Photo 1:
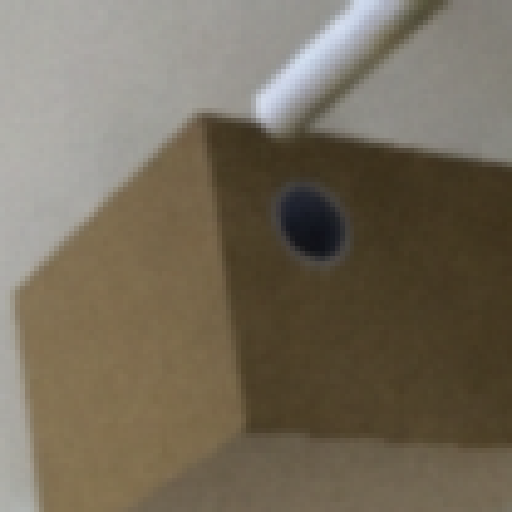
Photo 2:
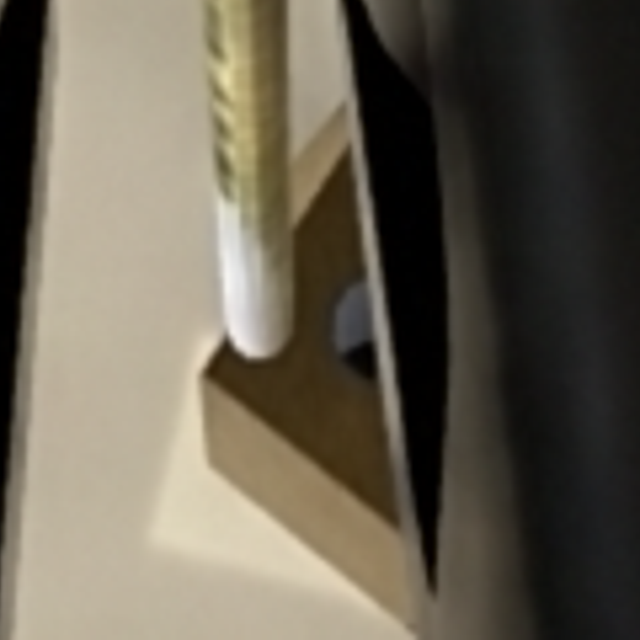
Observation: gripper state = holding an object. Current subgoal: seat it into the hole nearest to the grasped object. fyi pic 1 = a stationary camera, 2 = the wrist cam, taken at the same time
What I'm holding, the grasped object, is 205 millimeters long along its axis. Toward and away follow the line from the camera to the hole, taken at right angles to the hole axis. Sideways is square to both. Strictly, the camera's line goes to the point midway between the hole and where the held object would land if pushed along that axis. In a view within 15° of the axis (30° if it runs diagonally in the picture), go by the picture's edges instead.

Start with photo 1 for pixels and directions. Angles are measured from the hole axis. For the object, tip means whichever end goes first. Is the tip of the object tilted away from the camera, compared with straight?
No
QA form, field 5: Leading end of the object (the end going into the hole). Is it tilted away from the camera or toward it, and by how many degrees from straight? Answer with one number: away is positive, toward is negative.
-5°
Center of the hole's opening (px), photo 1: [311, 223]
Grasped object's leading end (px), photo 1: [278, 115]
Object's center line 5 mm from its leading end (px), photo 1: [313, 83]
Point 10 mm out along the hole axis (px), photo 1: [375, 171]
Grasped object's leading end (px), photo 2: [260, 321]
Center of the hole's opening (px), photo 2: [380, 328]
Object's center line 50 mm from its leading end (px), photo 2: [248, 49]
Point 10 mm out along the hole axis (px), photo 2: [384, 298]
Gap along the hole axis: 4.9 mm
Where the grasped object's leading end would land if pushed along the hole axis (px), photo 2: [260, 335]
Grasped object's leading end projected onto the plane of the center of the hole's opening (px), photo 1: [248, 142]
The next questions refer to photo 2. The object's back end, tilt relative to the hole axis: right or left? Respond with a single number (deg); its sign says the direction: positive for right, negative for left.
-1
